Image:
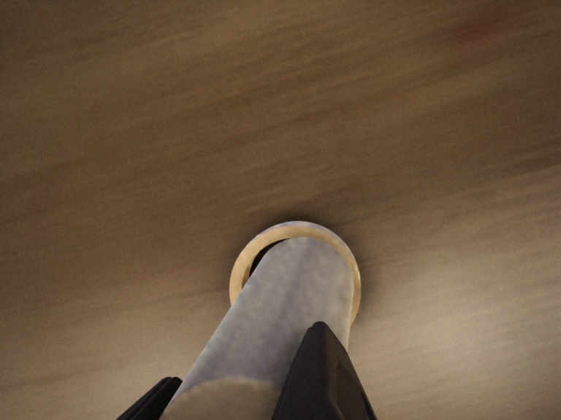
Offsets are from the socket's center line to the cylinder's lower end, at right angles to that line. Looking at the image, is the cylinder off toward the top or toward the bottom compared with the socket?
It's off toward the top of the image.
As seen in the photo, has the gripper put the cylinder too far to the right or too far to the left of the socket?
It has put it too far to the right.
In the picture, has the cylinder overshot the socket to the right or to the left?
It has overshot to the right.
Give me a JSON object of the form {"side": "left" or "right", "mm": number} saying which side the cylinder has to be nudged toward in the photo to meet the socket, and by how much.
{"side": "left", "mm": 3.3}
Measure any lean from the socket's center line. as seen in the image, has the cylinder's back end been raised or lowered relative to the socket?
it's been lowered.
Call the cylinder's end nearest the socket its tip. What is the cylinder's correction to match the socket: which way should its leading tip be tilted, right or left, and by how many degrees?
Left, 3 degrees
